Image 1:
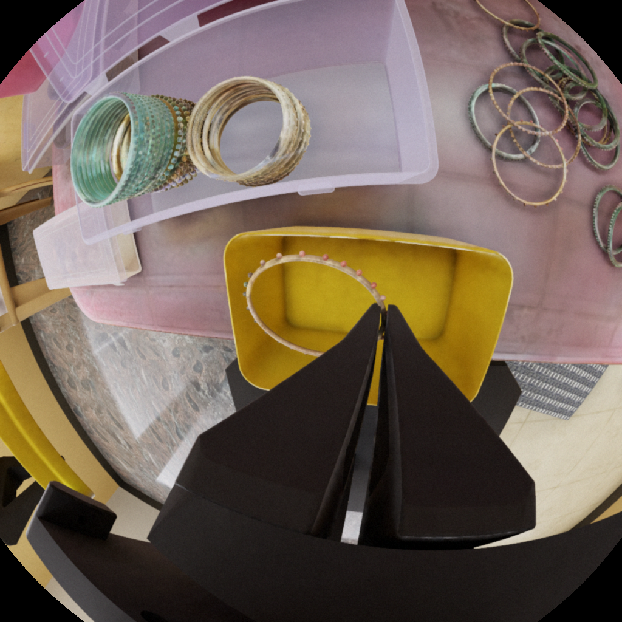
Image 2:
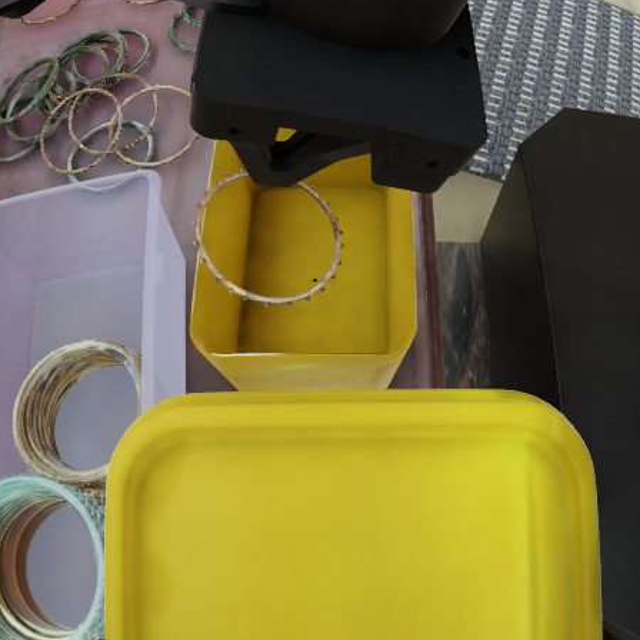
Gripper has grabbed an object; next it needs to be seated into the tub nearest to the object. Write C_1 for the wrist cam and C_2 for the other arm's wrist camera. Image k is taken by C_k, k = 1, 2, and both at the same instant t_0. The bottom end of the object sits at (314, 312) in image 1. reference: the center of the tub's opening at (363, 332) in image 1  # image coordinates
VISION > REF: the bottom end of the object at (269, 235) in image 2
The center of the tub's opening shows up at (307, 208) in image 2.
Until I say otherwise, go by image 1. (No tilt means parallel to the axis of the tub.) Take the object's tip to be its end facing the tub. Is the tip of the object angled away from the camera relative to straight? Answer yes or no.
no
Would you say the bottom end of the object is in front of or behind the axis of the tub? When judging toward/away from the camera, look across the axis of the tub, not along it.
In front
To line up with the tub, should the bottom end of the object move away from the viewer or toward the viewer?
Away
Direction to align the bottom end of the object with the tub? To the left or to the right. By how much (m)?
0.0212 m right
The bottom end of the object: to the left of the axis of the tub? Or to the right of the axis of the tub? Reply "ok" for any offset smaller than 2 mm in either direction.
Left
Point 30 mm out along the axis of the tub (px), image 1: (357, 374)
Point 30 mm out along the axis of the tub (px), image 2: (303, 162)
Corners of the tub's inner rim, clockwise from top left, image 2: (224, 99), (405, 99), (413, 356), (190, 355)
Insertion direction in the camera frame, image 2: [-0.02, 0.17, 0.99]
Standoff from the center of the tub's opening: 0.0113 m
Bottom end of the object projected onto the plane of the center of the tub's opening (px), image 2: (272, 249)
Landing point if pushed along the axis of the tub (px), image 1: (320, 301)
